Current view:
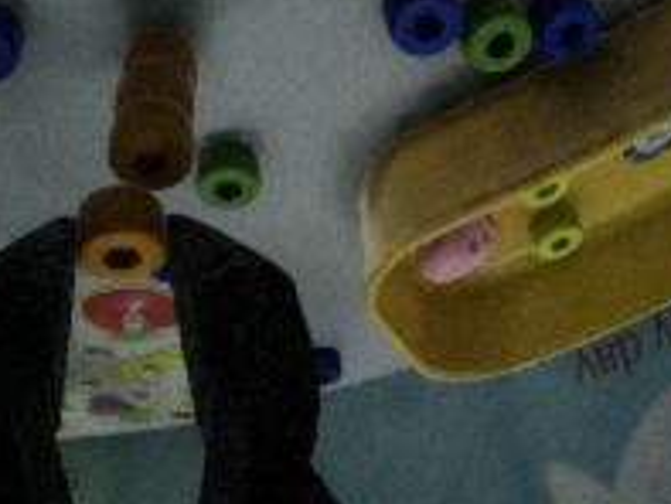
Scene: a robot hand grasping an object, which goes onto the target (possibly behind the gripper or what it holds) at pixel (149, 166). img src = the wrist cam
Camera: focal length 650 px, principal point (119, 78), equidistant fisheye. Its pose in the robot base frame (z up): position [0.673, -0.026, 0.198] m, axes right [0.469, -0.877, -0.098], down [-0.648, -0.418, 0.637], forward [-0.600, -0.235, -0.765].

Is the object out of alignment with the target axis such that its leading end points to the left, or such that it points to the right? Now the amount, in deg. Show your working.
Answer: Leading end at (120, 209)
10 mm back along its center line: (121, 234)
If it were straight, that would be at (117, 234)
The difference has a component of 4.1 px to the right
At about 3.29 px/mm, that's 4.1 / 3.29 = 1.2 mm
Its rear end leans asin(1.2 / 10) = 7° that way, so its leading end points to the left
So: Left, 7 degrees
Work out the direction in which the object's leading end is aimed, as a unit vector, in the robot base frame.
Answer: [-0.06, 0.11, -0.99]
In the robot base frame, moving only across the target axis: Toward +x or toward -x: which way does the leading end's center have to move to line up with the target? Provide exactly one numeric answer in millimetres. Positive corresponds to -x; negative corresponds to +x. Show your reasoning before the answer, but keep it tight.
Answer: Move to the right ≈ 7.6 mm, along [0.42, -0.91, 0.00]
Move further from the camera ≈ -9.3 mm, along [-0.91, -0.42, 0.00]
x: 7.6 × 0.42 + -9.3 × -0.91 = 11.7 mm
So: -11.7
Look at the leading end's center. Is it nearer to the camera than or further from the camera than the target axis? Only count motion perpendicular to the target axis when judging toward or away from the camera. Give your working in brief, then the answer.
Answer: Leading end at (120, 209), target at (149, 166)
Gap along the axis ≈ 11.4 mm
Pushed straight on, it lands at (123, 182)
Its miss has a component of 19.1 px further from the camera
Scale that way ≈ 2.06 px/mm
Offset = 19.1 / 2.06 = 9.3 mm
So: Further
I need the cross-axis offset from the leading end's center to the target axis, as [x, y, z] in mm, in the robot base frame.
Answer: [11.6, -2.9, 0.0]
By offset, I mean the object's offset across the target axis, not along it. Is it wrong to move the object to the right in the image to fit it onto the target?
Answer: No
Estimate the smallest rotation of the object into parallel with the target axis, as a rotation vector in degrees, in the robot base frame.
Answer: [-6, -4, 0]
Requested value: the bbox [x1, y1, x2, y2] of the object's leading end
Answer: [78, 181, 162, 234]
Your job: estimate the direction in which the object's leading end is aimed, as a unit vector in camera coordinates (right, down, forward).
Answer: [-0.03, -0.63, 0.77]
